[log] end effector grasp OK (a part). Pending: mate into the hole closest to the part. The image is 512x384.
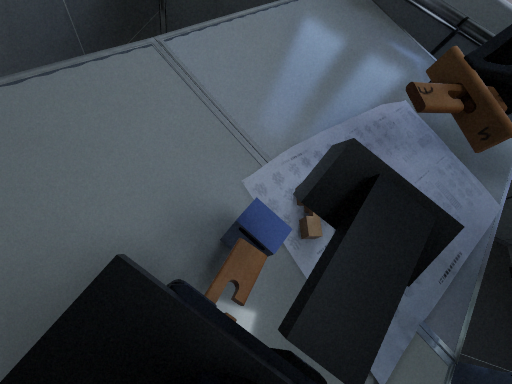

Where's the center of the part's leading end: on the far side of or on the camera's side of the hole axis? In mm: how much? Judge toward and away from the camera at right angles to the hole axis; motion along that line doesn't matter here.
Hard to tell from this view: somewhere between 12.0 mm to the camera's side and 1.0 mm to the camera's side. A closer look or another angle would help.
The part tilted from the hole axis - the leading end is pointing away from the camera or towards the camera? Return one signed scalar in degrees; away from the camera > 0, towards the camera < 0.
9
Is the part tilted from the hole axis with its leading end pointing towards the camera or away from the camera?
Away
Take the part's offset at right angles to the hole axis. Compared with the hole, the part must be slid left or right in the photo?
Left
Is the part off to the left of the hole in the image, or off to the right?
It's off to the right.
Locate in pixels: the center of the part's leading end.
(252, 248)
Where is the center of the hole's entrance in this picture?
(251, 239)
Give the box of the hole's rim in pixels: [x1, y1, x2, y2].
[238, 227, 264, 250]
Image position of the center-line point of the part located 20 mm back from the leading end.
(241, 269)
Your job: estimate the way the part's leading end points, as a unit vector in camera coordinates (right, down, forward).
[0.43, -0.64, 0.63]
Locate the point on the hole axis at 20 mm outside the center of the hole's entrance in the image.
(236, 257)
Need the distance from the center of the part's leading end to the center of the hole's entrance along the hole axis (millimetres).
7.9
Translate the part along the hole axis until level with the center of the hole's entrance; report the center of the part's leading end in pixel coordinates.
(258, 241)
